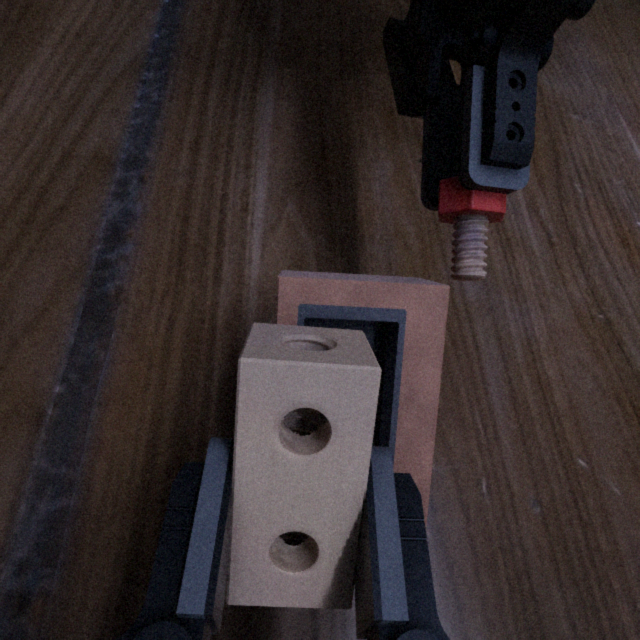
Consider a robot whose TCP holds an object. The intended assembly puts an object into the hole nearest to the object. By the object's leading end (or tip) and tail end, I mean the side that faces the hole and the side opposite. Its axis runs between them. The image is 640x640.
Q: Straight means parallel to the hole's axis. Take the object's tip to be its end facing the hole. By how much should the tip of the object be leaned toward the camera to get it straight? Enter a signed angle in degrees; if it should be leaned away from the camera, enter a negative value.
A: -5°
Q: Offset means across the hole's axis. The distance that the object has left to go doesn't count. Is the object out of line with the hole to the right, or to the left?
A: left
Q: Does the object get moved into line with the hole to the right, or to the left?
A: right
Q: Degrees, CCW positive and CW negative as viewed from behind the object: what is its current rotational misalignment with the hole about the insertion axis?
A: -2°
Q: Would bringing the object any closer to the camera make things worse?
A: Yes
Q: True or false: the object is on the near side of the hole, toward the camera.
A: True
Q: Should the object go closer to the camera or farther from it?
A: Farther
